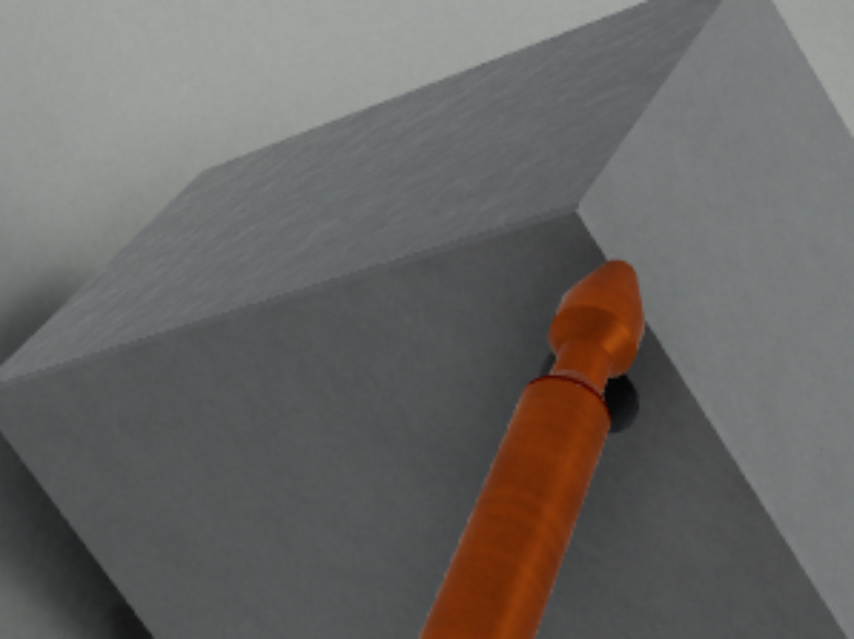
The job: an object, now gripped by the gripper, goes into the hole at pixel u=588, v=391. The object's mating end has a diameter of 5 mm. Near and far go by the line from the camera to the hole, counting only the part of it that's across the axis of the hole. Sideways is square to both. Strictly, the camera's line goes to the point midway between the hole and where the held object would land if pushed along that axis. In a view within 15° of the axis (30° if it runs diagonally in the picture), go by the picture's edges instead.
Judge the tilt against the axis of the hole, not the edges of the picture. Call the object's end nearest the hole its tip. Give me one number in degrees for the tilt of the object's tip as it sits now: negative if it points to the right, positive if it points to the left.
+8°
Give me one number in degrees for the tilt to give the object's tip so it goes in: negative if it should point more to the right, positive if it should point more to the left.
-8°
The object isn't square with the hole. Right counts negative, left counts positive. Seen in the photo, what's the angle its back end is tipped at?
-8°
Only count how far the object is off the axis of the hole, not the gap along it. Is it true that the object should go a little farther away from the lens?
Yes
